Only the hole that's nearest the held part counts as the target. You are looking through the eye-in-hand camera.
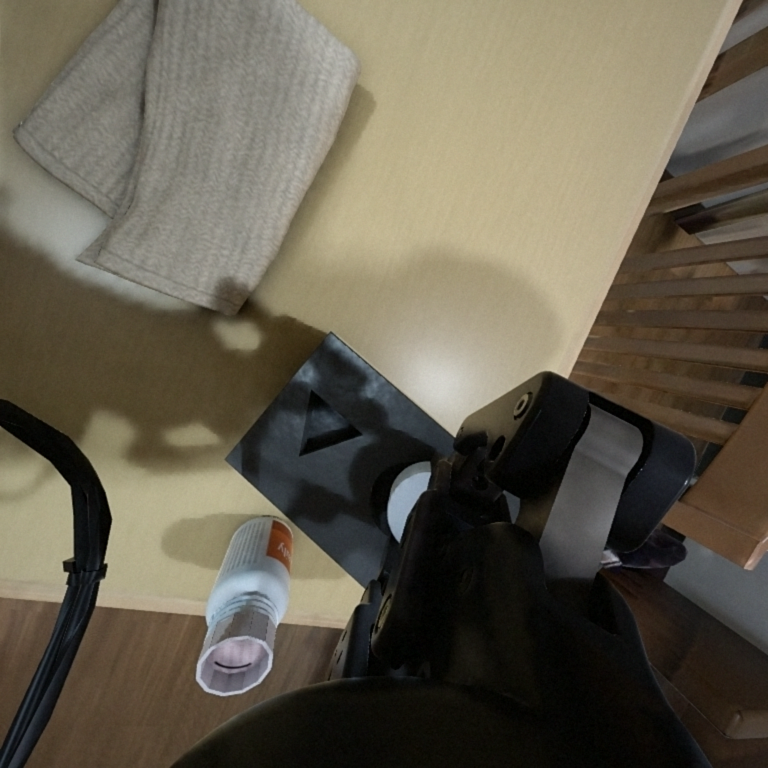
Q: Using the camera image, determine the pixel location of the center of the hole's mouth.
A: [410, 503]
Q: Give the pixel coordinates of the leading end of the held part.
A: [429, 500]
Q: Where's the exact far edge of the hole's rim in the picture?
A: [414, 544]
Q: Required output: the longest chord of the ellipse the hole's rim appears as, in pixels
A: 84
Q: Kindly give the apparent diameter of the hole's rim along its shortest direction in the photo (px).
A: 80
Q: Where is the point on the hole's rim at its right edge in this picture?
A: [451, 500]
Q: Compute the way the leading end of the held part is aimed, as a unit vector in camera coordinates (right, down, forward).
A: [0.12, -0.02, 0.99]
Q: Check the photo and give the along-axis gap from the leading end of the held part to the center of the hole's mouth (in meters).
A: 0.0067
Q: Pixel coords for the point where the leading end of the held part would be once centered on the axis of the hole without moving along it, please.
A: [410, 508]
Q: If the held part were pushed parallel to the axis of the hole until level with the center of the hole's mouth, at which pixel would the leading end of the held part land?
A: [428, 496]
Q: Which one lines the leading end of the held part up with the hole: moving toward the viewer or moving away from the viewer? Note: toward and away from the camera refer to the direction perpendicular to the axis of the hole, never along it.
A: away
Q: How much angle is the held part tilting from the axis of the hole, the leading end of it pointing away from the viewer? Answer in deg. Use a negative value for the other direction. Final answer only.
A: -0.4
